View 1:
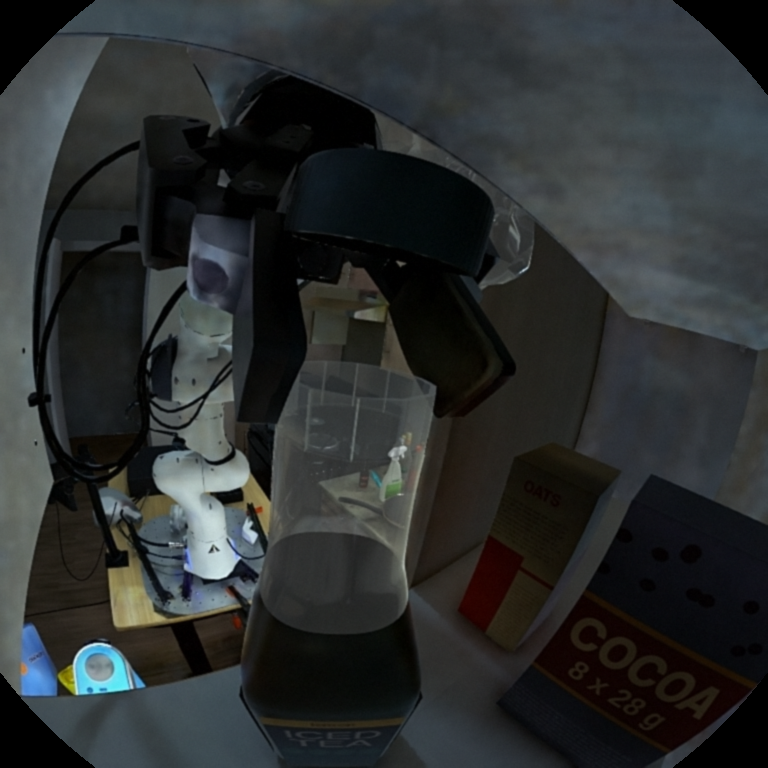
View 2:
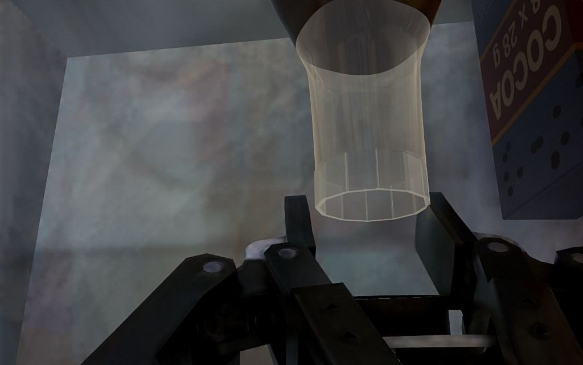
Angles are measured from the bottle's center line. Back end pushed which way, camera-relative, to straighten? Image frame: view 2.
Toward the camera.
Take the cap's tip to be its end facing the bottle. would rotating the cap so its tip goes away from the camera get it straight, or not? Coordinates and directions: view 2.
yes
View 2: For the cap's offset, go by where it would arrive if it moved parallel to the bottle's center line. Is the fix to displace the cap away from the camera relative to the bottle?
No
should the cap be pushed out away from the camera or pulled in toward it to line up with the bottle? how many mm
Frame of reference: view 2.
pulled in toward the camera, 2.3 mm
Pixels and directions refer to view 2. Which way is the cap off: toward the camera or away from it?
Away from the camera, 2.3 mm.
